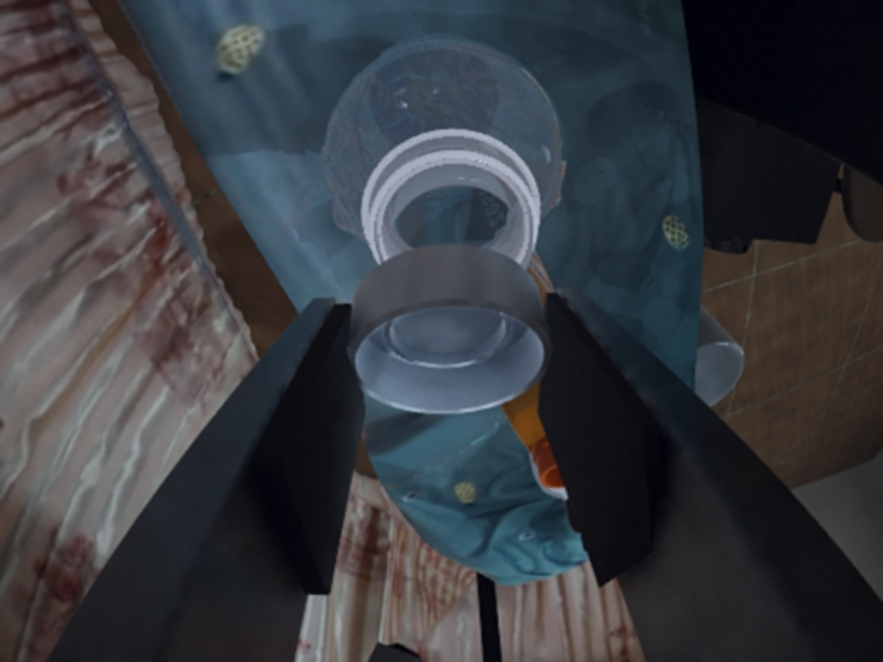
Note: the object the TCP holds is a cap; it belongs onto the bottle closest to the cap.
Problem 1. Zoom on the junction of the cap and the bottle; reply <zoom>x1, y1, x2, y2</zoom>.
<zoom>300, 80, 640, 420</zoom>
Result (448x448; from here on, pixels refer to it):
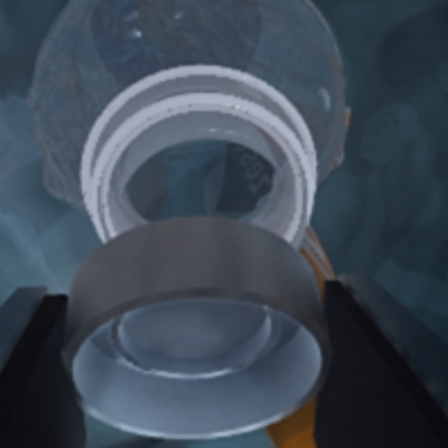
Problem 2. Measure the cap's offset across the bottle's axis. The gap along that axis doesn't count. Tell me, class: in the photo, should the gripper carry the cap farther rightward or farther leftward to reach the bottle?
It should carry it farther rightward.
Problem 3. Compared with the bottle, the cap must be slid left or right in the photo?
Right
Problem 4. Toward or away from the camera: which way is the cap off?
Away from the camera
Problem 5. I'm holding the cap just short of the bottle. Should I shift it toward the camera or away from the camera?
I should shift it toward the camera.
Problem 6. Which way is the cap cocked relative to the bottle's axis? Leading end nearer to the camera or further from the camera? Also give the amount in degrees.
nearer, 14°
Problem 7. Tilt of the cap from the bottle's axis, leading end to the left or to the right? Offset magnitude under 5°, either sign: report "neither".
neither
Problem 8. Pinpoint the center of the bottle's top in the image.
(205, 222)
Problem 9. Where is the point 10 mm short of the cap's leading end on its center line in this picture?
(196, 364)
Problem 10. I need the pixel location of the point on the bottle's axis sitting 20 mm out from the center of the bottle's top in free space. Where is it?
(216, 302)
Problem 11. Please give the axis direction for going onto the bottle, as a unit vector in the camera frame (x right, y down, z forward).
[-0.04, -0.62, 0.78]
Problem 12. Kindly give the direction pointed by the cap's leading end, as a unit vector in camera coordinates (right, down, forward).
[-0.04, -0.79, 0.61]
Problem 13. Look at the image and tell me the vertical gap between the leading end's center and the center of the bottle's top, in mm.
10.0 mm
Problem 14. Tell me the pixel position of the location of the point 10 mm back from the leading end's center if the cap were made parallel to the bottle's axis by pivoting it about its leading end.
(196, 351)
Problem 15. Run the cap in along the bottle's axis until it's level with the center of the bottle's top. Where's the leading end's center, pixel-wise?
(190, 265)
